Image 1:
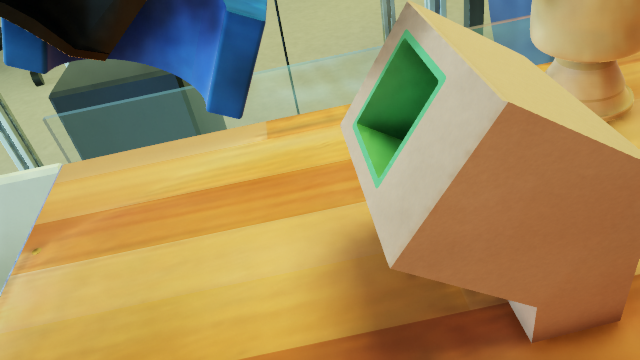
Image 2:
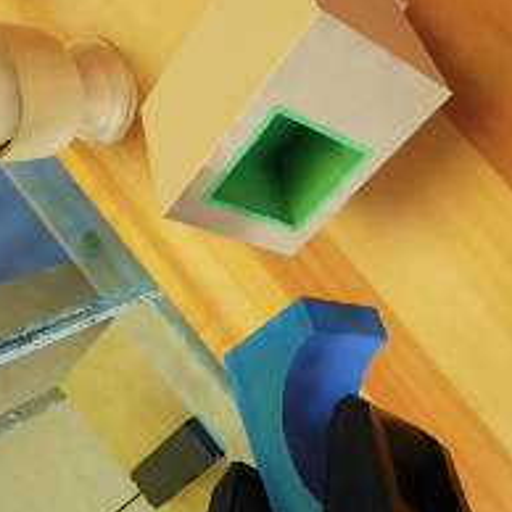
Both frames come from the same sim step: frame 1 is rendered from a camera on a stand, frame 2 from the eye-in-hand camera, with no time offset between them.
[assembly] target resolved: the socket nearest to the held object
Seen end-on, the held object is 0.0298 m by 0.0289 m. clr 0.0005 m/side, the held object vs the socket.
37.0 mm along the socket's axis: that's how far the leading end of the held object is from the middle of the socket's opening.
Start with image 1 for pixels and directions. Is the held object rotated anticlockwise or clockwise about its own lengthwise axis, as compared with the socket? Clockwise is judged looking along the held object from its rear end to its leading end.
Clockwise
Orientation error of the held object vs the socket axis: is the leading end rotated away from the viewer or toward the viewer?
Toward
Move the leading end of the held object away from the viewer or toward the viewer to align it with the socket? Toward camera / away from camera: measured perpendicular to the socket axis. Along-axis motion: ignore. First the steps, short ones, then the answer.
Image 1: leading end at (255, 51), socket at (392, 105)
Image 2: leading end at (300, 330), socket at (288, 175)
Let g be the gap along the axis, d the offset away from image 1's camera, and s the offset downward in image 1
s ≈ -0.1 mm
In image 1 it looks 41.2 mm out along the axis: 0.91 g + 0.42 d = 41.2
In image 2 it looks -9.8 mm across the axis (right is positive): -0.54 d + 0.84 s = -9.8
Solving: g = 37.0 mm, d = 18.0 mm
Answer: Toward
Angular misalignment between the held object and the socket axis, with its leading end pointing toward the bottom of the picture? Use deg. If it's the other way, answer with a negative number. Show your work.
Leading end at (255, 51)
30 mm back along its center line: (145, 22)
If it were straight, that would be at (147, 8)
The difference has a component of 14.0 px toward the bottom of the picture
At about 3.85 px/mm, that's 14.0 / 3.85 = 3.6 mm
Its rear end leans asin(3.6 / 30) = 7° that way, so its leading end points toward the top of the picture
Answer: -7
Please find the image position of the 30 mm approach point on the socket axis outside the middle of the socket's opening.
(292, 66)
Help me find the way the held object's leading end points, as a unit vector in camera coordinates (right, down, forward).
[0.95, 0.20, 0.22]
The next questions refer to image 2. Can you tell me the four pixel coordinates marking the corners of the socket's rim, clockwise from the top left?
(278, 112), (365, 154), (296, 227), (209, 197)
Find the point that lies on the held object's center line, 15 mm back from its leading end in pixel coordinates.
(319, 384)
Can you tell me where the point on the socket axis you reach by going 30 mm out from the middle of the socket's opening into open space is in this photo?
(318, 262)
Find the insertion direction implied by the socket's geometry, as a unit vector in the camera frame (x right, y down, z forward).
[-0.26, -0.79, 0.56]
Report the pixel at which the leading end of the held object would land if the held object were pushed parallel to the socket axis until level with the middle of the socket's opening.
(267, 222)
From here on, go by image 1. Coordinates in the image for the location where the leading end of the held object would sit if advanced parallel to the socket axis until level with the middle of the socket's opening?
(369, 95)
